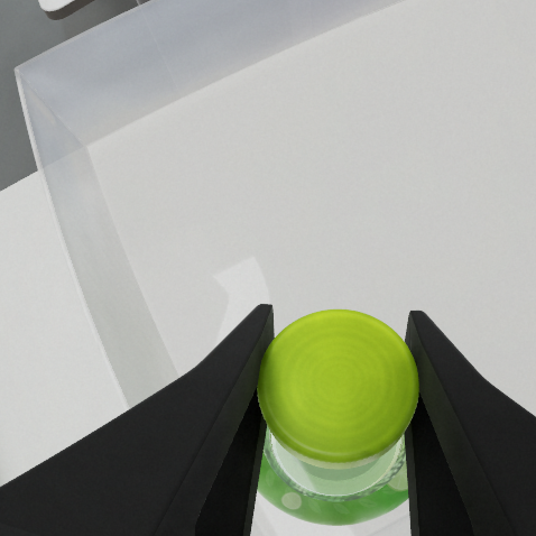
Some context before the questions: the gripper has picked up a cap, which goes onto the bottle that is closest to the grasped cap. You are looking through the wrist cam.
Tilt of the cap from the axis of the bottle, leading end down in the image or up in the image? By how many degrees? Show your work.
Leading end at (337, 395)
10 mm back along its center line: (338, 383)
If it were straight, that would be at (337, 395)
The difference has a component of 11.7 px up in the image
At about 5.39 px/mm, that's 11.7 / 5.39 = 2.2 mm
Its back end leans asin(2.2 / 10) = 13° that way, so its leading end points down in the image
Answer: Down, 13°

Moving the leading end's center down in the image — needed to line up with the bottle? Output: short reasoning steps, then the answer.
Leading end at (337, 395), bottle at (336, 437)
Gap along the axis ≈ 7.1 mm
Pushed straight on, it lands at (337, 395)
Its miss has a component of 42.1 px up in the image
Scale that way ≈ 4.6 px/mm
Offset = 42.1 / 4.6 = 9.2 mm
Answer: Yes

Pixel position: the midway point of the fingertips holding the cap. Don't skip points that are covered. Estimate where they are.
(340, 329)

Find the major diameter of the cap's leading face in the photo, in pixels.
152 px

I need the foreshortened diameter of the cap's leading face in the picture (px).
143 px

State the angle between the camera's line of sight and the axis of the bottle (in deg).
5°

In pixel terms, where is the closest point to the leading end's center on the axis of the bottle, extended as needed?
(336, 440)
